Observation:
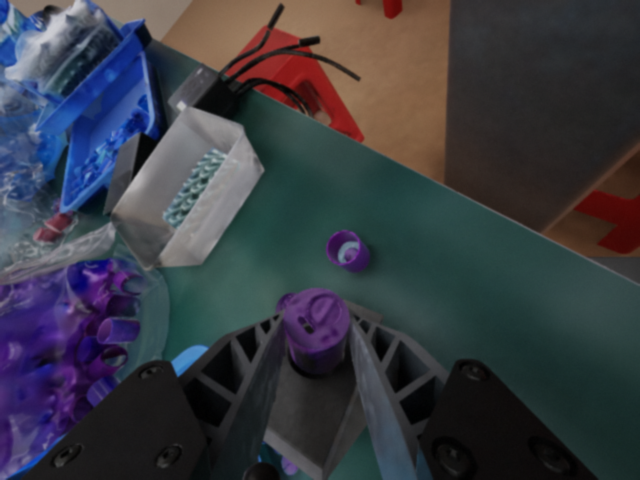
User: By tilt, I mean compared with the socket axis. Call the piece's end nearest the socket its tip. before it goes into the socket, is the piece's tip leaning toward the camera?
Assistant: no

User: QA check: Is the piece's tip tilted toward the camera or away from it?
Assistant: The tip is tilted 11° away from the camera.

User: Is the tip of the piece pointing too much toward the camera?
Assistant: No
